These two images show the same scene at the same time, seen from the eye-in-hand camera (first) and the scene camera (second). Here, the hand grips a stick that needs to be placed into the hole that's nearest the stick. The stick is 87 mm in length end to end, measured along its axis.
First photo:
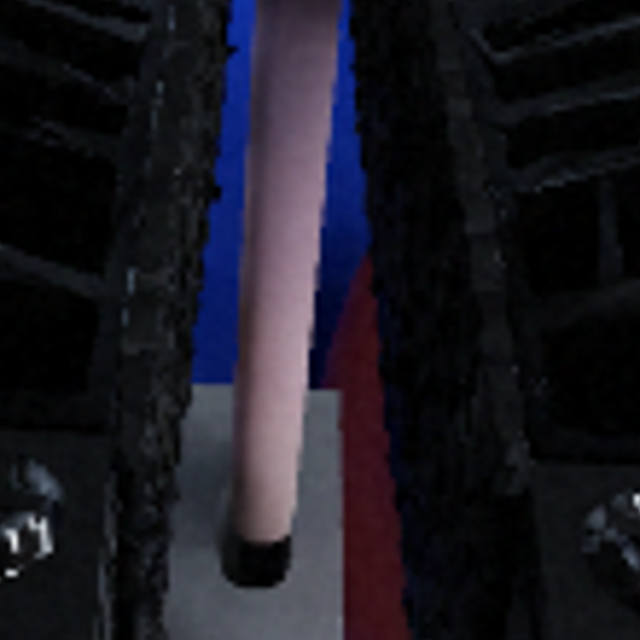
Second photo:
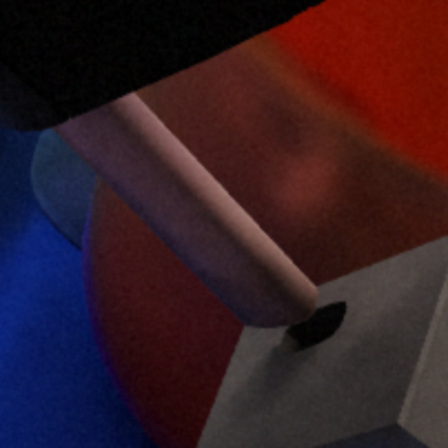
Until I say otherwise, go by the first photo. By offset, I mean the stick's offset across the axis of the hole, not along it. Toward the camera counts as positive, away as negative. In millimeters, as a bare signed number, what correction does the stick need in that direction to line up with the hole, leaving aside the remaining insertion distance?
1.6
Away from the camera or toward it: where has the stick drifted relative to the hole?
Away from it
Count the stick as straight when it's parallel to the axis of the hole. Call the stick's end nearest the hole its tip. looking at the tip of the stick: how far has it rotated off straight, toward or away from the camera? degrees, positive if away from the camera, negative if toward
+11.8°
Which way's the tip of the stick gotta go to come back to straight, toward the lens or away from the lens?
Toward
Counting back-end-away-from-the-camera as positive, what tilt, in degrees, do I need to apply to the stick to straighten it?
11.8 degrees
